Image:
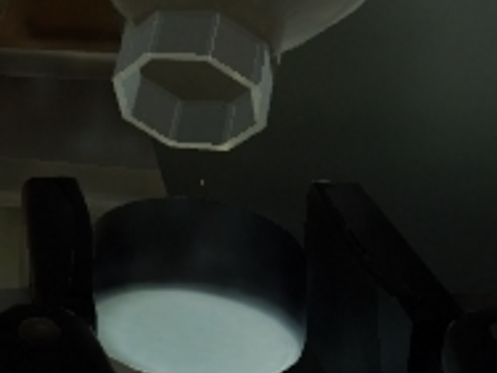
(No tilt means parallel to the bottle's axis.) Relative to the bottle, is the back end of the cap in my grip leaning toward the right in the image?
Yes
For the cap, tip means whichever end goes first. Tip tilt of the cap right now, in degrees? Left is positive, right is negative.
+4°
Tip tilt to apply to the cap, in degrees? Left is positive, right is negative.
-4°
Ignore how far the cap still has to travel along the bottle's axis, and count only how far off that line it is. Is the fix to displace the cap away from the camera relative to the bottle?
Yes
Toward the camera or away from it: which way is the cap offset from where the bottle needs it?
Toward
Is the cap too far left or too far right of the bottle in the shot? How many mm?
Right, 5.2 mm
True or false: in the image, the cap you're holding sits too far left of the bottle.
False
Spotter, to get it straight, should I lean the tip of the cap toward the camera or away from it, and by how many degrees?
Away from the camera, 3°
